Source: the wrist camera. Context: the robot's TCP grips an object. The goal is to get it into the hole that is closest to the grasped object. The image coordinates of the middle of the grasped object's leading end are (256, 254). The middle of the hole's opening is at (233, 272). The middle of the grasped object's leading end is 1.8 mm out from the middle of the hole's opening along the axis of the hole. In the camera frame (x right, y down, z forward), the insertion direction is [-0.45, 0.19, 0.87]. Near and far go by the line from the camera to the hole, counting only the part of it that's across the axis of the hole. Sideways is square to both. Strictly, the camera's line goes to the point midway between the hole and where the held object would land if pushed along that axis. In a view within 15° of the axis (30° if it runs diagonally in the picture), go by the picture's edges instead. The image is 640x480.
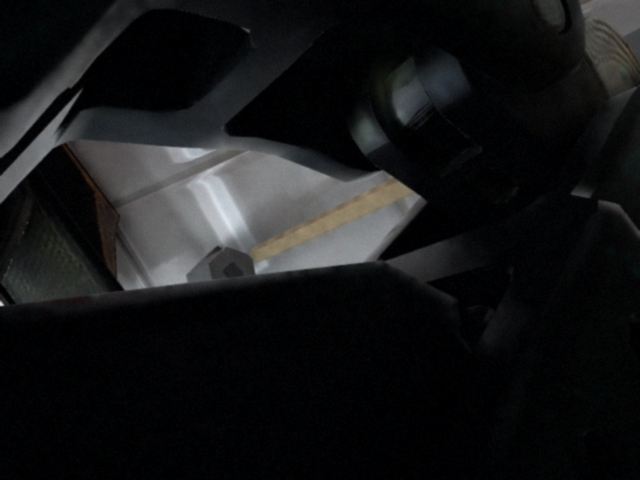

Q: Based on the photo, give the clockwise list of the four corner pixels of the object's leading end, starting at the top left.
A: (254, 246), (264, 255), (258, 263), (248, 254)

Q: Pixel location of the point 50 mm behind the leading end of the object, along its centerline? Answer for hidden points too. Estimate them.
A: (351, 209)

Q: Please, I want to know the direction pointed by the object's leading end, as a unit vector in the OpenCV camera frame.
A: [-0.57, 0.25, 0.78]

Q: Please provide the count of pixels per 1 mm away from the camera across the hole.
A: 3.0

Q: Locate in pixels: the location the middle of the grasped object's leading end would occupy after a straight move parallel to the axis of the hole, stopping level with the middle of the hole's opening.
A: (254, 255)

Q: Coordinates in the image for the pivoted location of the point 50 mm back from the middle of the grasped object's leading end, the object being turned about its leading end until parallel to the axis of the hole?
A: (329, 221)

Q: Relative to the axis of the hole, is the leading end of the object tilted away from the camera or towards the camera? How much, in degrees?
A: Towards, 9 degrees

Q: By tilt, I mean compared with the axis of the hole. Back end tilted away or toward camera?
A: away

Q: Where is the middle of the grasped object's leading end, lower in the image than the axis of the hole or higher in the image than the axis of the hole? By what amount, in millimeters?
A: Higher, 2.2 mm

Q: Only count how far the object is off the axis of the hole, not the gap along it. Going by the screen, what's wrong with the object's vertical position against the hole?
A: It's high

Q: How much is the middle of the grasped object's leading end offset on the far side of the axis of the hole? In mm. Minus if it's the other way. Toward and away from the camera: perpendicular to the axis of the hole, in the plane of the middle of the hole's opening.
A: +8.9
